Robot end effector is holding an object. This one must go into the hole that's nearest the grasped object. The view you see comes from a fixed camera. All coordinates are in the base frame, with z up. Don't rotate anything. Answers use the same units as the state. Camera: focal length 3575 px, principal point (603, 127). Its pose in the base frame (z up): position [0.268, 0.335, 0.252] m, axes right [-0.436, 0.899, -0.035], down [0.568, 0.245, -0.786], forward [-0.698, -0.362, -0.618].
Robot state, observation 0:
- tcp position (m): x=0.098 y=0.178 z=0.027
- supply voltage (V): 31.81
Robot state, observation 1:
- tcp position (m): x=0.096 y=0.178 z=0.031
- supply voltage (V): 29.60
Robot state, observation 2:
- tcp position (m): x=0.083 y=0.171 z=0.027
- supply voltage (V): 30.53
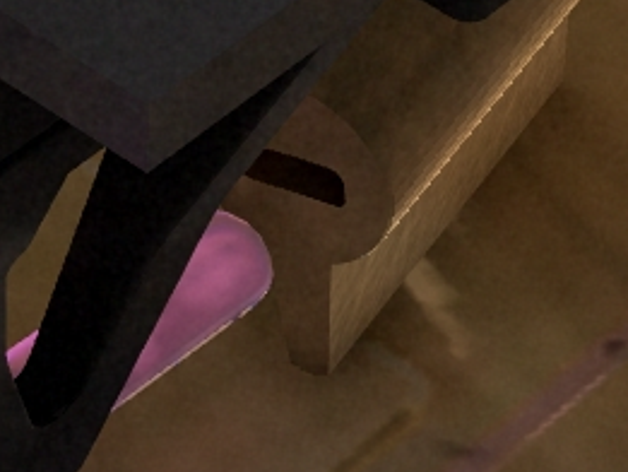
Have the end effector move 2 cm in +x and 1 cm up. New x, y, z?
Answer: x=0.103 y=0.171 z=0.037
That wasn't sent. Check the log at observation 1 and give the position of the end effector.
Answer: x=0.096 y=0.178 z=0.031
